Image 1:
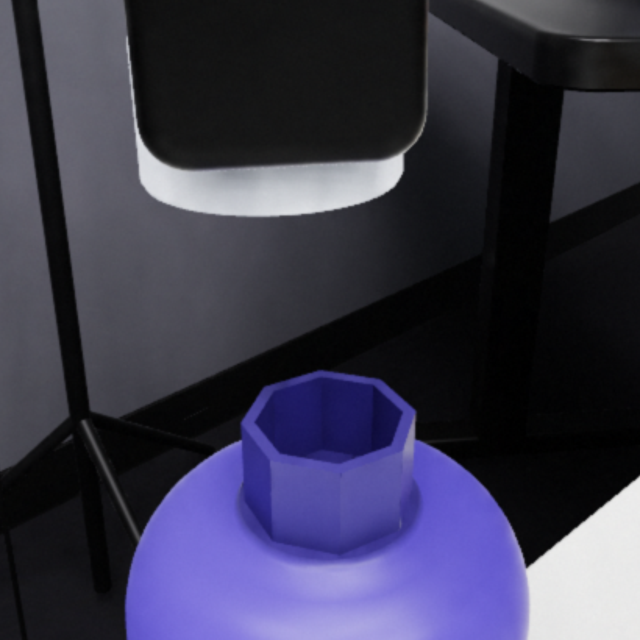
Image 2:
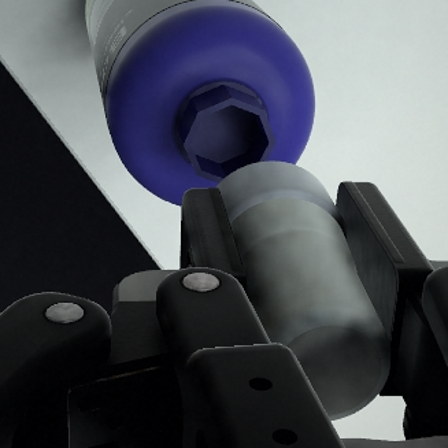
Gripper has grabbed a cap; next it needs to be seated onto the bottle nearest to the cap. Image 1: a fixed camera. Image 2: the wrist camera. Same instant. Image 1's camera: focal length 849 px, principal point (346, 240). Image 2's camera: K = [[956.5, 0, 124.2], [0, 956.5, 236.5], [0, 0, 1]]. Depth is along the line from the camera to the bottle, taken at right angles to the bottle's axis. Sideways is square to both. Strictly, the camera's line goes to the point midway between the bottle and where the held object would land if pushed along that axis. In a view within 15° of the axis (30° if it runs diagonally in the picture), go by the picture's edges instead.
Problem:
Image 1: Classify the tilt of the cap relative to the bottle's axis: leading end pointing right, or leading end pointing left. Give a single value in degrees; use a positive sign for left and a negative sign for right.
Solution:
-1

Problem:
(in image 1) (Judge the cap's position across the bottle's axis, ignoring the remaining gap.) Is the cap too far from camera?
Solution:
No

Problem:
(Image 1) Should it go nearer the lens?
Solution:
No

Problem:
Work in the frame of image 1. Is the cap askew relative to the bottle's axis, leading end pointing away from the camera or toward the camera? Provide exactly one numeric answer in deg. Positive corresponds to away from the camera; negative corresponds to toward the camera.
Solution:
-3

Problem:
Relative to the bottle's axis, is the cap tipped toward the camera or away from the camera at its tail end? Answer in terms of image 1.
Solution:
away

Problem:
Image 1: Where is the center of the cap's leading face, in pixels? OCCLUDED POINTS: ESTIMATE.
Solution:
(273, 175)

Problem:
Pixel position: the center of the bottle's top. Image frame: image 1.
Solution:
(330, 416)

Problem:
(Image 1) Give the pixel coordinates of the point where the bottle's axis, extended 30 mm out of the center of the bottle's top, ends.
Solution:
(331, 164)

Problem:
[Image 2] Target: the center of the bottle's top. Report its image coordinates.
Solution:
(229, 142)

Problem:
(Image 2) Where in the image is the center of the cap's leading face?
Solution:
(266, 222)

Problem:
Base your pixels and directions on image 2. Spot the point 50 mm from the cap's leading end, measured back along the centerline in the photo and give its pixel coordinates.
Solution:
(325, 366)

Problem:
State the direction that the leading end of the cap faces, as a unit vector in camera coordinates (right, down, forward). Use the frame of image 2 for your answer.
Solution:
[-0.03, -0.42, 0.91]

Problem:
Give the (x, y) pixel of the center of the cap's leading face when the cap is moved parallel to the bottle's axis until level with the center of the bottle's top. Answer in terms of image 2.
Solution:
(237, 168)

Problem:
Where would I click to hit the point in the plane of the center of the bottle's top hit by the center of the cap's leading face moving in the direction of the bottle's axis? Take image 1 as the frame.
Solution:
(279, 430)
